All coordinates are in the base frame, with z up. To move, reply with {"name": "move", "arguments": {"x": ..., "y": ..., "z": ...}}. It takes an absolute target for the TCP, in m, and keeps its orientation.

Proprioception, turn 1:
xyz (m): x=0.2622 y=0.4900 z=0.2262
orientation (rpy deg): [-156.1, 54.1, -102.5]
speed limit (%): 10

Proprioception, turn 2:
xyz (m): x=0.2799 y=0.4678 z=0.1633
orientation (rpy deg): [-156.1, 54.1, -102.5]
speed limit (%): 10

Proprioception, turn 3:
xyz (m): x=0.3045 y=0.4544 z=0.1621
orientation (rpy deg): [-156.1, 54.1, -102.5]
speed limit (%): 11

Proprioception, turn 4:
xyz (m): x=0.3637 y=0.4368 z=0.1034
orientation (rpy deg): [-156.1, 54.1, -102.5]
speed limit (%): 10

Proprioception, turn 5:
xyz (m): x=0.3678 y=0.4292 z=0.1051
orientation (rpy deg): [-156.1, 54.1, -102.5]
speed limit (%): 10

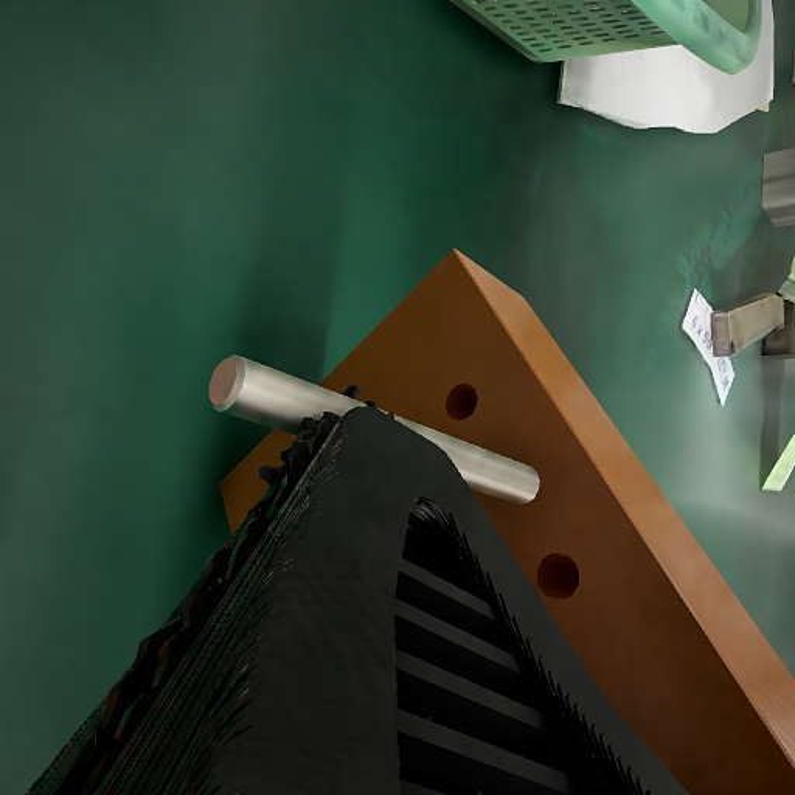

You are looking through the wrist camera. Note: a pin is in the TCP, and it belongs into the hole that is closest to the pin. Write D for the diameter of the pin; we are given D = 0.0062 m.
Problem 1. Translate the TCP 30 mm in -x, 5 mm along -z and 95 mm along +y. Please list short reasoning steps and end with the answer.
Now at x=0.3678 y=0.4292 z=0.1051
Move by x=-0.0300 y=0.0950 z=-0.0050
x: 0.3678 - 0.0300 = 0.3378
y: 0.4292 + 0.0950 = 0.5242
z: 0.1051 - 0.0050 = 0.1001
Final answer: {"name": "move", "arguments": {"x": 0.3378, "y": 0.5242, "z": 0.1001}}
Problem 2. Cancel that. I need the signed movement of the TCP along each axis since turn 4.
x=0.0041 y=-0.0076 z=0.0017
